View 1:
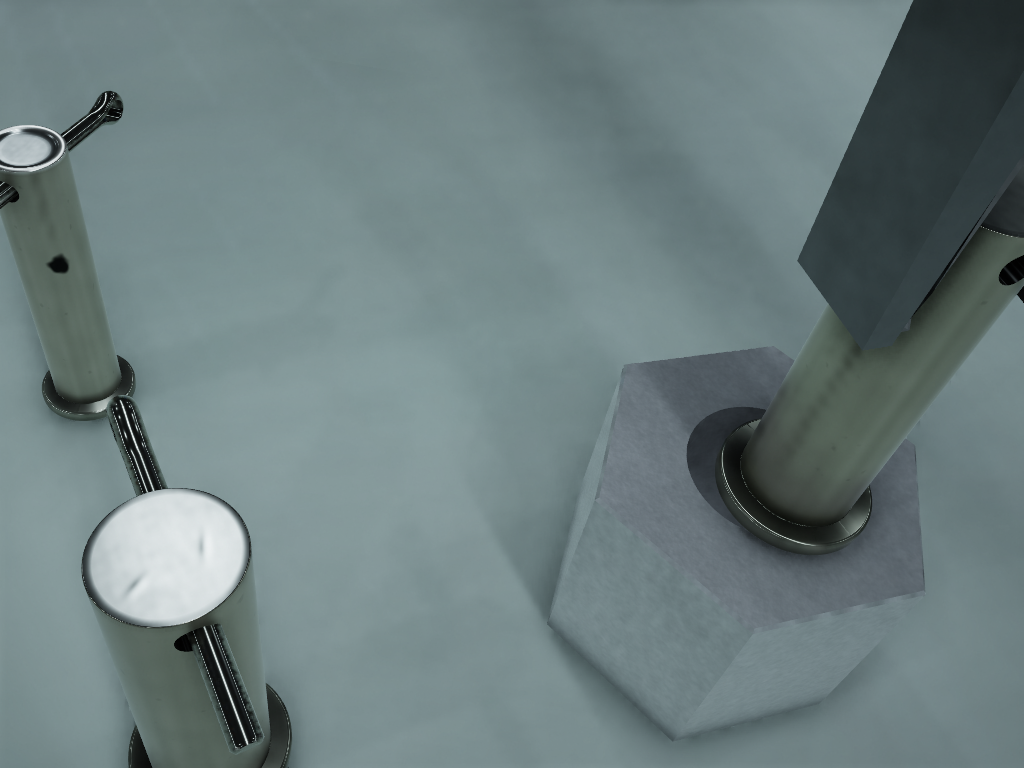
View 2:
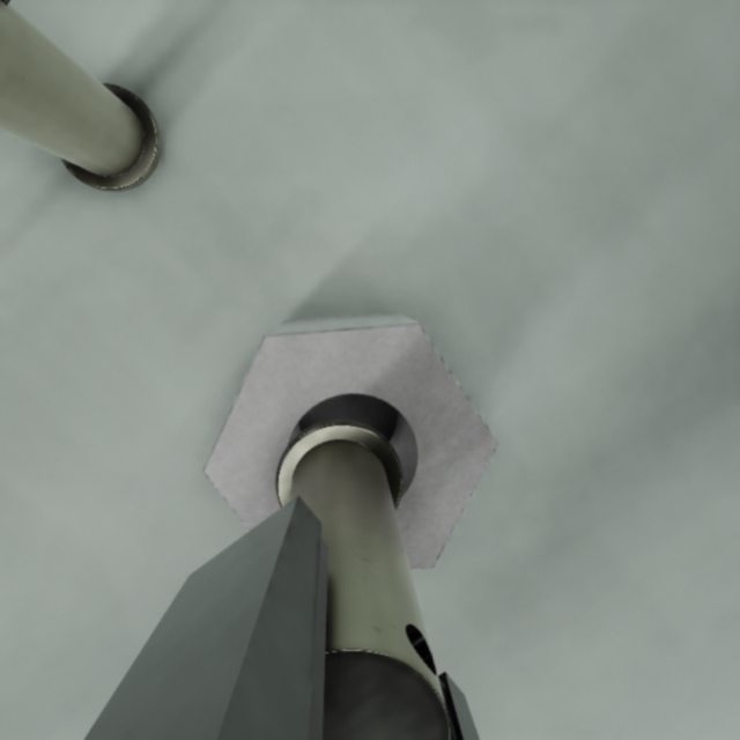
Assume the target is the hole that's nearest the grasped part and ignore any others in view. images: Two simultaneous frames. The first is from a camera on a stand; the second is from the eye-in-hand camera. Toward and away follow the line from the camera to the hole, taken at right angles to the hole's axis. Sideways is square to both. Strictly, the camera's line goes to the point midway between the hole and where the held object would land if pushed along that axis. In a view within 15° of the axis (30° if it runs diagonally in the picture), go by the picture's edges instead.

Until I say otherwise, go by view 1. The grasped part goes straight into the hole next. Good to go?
No. Shift the grasped part 5.0 mm to the left and 1.4 mm further from the camera. Then push it straight in.
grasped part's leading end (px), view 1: x=789, y=488
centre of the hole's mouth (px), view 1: x=765, y=469
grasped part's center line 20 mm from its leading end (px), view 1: x=838, y=415
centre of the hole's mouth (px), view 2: x=352, y=457
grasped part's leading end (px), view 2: x=339, y=478
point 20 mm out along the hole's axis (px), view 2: x=357, y=495
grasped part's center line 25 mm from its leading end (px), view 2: x=340, y=535
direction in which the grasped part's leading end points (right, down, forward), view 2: [-0.06, -0.17, 0.98]
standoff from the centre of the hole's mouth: 0.5 mm
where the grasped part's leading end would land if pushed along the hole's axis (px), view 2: x=339, y=477
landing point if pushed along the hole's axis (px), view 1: x=788, y=490
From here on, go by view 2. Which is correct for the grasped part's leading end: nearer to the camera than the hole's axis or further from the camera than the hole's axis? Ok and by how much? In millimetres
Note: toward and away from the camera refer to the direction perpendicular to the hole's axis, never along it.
further, 4.2 mm
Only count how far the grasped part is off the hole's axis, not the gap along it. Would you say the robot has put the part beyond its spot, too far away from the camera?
Yes
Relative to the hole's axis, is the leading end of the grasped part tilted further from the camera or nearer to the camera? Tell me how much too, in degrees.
nearer, 1 degree
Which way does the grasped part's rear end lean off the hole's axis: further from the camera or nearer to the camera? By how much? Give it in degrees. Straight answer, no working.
further, 1 degree
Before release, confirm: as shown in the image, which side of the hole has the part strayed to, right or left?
Left
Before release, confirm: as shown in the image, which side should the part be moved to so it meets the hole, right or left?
Right
